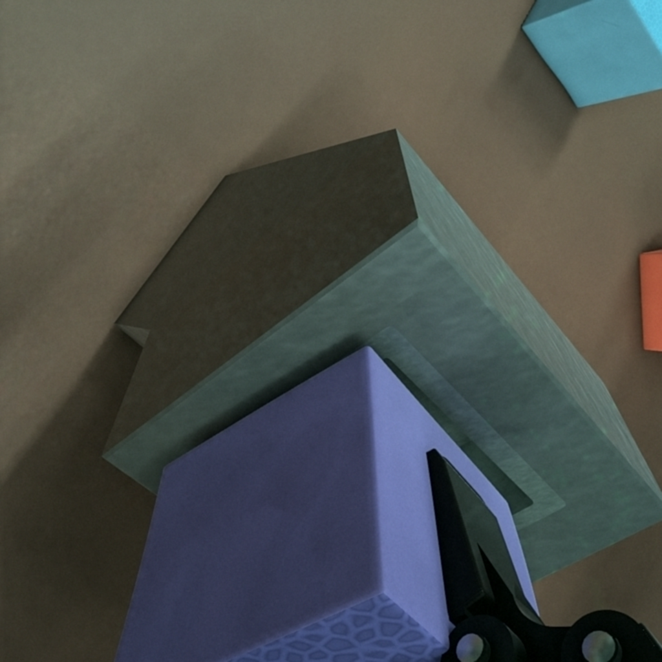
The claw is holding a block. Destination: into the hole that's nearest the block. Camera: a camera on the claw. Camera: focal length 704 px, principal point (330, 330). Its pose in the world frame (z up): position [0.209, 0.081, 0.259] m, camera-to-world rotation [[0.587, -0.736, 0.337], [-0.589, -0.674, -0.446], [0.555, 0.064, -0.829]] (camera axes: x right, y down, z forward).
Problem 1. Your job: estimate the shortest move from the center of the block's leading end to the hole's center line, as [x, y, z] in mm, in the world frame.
[-0.1, -13.3, -0.1]

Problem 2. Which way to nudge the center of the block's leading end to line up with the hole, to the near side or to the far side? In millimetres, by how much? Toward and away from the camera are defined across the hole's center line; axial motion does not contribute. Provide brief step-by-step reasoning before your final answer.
Leading end at (339, 484), hole at (368, 493)
Gap along the axis ≈ 7.3 mm
Pushed straight in, it lands at (338, 463)
Its miss has a component of 31.3 px to the near side
Scale that way ≈ 2.8 px/mm
Offset = 31.3 / 2.8 = 11.2 mm
So: far side, 11.2 mm

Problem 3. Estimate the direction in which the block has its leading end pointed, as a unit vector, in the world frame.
[0.70, 0.01, -0.72]

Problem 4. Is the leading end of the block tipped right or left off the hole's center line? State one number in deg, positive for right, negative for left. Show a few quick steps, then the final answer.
Leading end at (339, 484)
30 mm back along its center line: (339, 590)
If it were straight, that would be at (340, 589)
The difference has a component of 0.8 px left
At about 4.78 px/mm, that's 0.8 / 4.78 = 0.2 mm
Its tail end leans asin(0.2 / 30) = 0° that way
So: 0

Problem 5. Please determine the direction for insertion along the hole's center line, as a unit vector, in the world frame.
[0.69, 0.00, -0.73]

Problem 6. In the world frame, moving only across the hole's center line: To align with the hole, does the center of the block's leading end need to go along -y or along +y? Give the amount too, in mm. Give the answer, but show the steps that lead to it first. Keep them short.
Move right ≈ 7.2 mm, along [0.61, -0.55, 0.57]
Move to the far side ≈ 11.2 mm, along [-0.40, -0.83, -0.38]
y: 7.2 × -0.55 + 11.2 × -0.83 = -13.3 mm
So: -y, 13.3 mm

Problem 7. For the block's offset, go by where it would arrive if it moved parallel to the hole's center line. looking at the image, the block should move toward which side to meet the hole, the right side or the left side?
the right side

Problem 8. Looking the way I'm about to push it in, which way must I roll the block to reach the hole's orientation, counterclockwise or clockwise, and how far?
Counterclockwise, 4°.

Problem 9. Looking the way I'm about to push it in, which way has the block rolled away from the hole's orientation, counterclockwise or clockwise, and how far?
Clockwise, 4°.

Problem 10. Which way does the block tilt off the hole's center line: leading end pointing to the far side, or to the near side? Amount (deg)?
near side, 1°

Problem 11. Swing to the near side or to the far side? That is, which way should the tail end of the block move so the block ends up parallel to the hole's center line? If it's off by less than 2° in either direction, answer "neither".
neither

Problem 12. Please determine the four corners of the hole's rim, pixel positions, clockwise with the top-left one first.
(197, 484), (387, 355), (535, 503), (353, 599)

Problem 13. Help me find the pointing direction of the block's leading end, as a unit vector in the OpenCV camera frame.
[0.00, -0.56, 0.83]

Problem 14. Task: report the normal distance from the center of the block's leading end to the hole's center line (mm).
13.3 mm
